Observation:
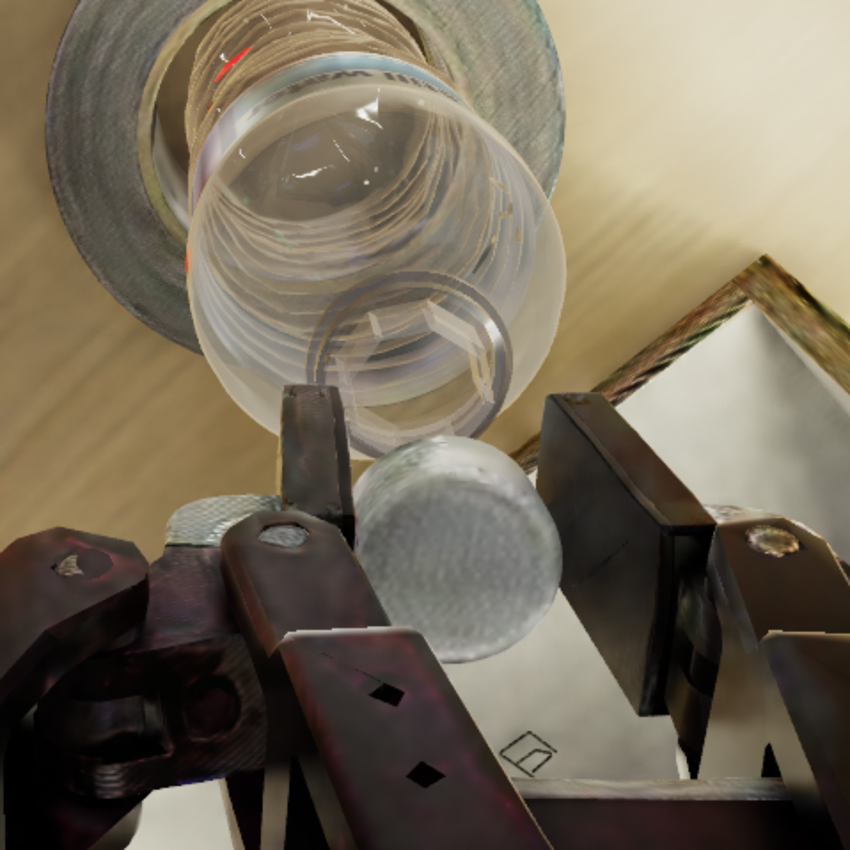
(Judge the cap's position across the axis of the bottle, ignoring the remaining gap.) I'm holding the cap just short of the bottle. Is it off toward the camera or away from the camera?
It's off away from the camera.
